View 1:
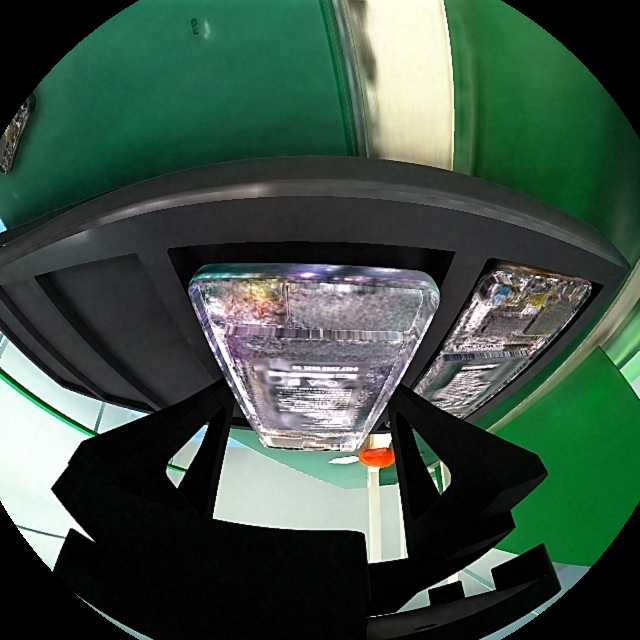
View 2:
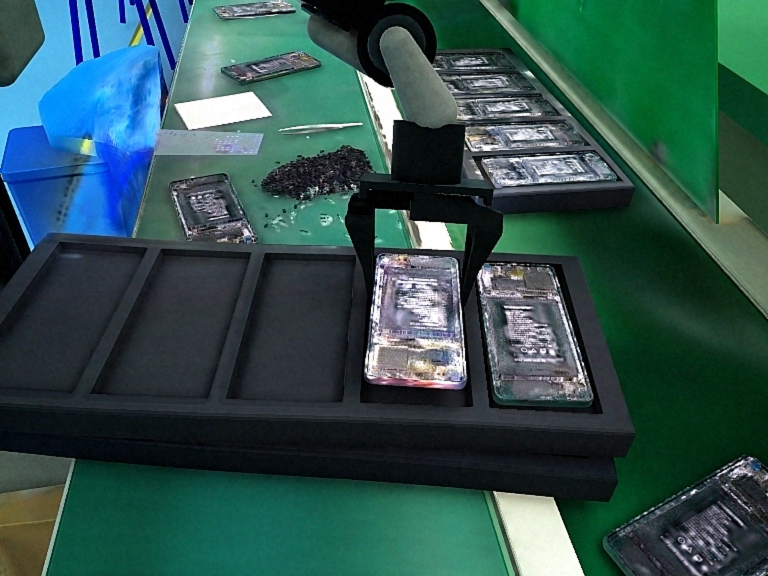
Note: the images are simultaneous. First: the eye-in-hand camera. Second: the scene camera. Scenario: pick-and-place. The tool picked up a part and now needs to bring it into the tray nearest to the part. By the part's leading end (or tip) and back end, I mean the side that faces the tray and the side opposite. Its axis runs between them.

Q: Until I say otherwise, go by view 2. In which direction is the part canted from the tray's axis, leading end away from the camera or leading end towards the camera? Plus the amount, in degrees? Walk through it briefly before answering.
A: Leading end at (416, 316)
10 mm back along its center line: (416, 306)
If it were straight, that would be at (416, 307)
The difference has a component of 0.5 px away from the camera
At about 0.81 px/mm, that's 0.5 / 0.81 = 0.6 mm
Its back end leans asin(0.6 / 10) = 3° that way, so its leading end points towards the camera
So: 3° towards

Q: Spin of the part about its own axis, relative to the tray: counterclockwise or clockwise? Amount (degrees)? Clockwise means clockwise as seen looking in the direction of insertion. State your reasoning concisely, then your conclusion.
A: Across its leading end, its midline runs from (370, 313) to (461, 319)
Matched to the tray, that would run from (370, 314) to (461, 318)
So it's rolled about 1° clockwise
So: 1° clockwise
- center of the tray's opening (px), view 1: (311, 387)
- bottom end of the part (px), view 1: (311, 399)
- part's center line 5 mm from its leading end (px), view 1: (311, 407)
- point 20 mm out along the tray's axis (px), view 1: (310, 423)
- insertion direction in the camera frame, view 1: [0.01, -0.76, 0.64]
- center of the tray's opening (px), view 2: (415, 322)
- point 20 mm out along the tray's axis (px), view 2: (416, 304)
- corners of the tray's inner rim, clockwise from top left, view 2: (369, 255), (459, 260), (474, 408), (358, 402)
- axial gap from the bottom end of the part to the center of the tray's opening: 6.6 mm
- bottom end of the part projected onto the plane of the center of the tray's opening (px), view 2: (415, 322)
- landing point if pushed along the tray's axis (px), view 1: (311, 387)

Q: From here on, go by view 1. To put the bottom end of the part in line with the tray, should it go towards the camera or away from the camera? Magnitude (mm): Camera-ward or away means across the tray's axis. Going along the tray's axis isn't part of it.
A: 0.1 mm towards

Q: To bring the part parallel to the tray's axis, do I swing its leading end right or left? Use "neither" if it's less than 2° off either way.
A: neither
